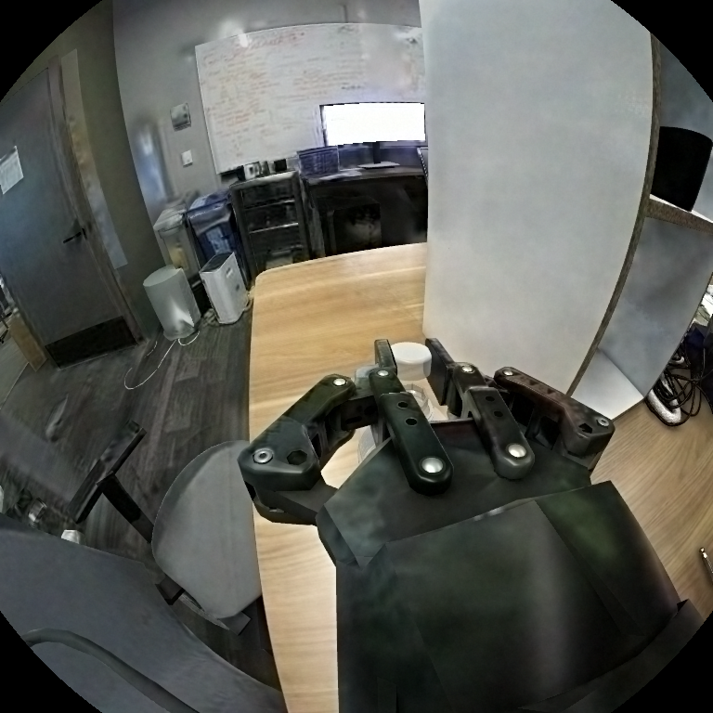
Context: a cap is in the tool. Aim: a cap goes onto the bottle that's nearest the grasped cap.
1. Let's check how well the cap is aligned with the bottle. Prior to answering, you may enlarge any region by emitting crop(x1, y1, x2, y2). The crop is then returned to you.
crop(350, 330, 450, 430)
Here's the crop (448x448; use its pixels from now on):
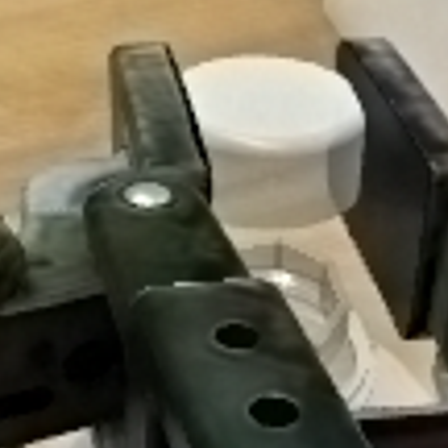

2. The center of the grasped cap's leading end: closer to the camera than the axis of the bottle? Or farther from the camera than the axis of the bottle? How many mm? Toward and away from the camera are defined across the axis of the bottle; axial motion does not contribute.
Farther, 11.3 mm

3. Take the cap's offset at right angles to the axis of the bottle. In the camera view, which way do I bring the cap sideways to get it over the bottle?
To the right

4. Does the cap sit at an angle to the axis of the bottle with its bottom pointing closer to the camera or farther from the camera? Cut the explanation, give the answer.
Closer

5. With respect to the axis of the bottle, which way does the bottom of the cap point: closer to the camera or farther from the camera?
Closer
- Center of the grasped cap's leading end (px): x=260, y=176
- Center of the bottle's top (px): x=269, y=293
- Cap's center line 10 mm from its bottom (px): x=265, y=104
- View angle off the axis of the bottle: 41 degrees
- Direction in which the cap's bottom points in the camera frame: [0.03, 0.89, 0.45]
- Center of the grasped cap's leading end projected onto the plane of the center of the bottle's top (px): x=257, y=226
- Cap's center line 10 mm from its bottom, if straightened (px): x=264, y=117
